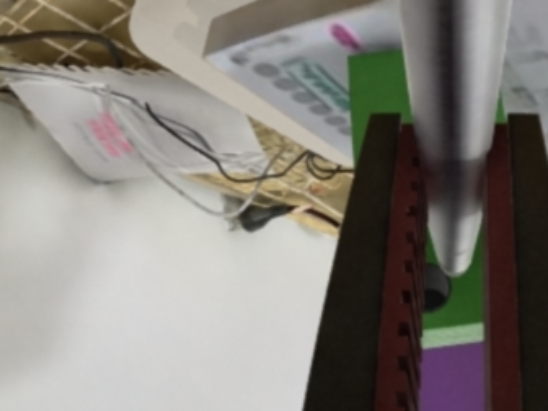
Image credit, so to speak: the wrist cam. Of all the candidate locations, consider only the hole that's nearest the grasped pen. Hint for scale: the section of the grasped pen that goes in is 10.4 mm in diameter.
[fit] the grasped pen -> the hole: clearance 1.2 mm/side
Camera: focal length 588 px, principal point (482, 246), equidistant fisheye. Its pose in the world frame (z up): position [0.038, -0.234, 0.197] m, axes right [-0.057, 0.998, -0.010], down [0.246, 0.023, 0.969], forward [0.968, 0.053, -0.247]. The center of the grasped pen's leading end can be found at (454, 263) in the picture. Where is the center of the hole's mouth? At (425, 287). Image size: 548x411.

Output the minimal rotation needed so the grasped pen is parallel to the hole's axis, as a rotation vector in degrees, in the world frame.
[0, 1, -1]

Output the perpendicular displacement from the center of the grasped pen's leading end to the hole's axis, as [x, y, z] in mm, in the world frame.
[0.0, -7.9, 3.9]

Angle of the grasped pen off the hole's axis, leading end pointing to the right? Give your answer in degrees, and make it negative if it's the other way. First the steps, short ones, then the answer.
Leading end at (454, 263)
50 mm back along its center line: (453, 196)
If it were straight, that would be at (457, 201)
The difference has a component of 3.7 px to the left
At about 5.71 px/mm, that's 3.7 / 5.71 = 0.6 mm
Its tail end leans asin(0.6 / 50) = 1° that way, so its leading end points to the right
So: 1

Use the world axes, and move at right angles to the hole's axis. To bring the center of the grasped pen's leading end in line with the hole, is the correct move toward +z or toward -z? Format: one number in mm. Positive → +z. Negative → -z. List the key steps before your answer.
Move to the right ≈ -7.9 mm, along [0.00, 1.00, -0.01]
Move toward the bottom of the picture ≈ 3.8 mm, along [0.00, 0.01, 1.00]
z: -7.9 × -0.01 + 3.8 × 1.0 = 3.9 mm
So: 3.9

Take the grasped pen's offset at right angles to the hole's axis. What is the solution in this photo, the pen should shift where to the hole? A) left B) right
A

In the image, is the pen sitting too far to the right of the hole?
Yes

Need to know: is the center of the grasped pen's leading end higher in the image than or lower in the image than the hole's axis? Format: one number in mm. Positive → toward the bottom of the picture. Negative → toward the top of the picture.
-3.8

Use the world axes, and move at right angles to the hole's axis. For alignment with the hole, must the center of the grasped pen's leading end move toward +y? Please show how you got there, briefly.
Move to the right ≈ -7.9 mm, along [0.00, 1.00, -0.01]
Move toward the bottom of the picture ≈ 3.8 mm, along [0.00, 0.01, 1.00]
y: -7.9 × 1.0 + 3.8 × 0.01 = -7.9 mm
So: no

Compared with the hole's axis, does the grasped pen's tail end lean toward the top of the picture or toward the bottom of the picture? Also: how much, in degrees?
up, 1 degree
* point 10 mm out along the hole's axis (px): (423, 280)
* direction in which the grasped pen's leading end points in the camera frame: [-0.04, 0.26, 0.96]

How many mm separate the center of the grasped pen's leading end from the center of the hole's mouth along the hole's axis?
Can't tell exactly when looking along the axis: probably 3 to 20 mm. A side view would help.
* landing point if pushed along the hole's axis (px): (453, 274)
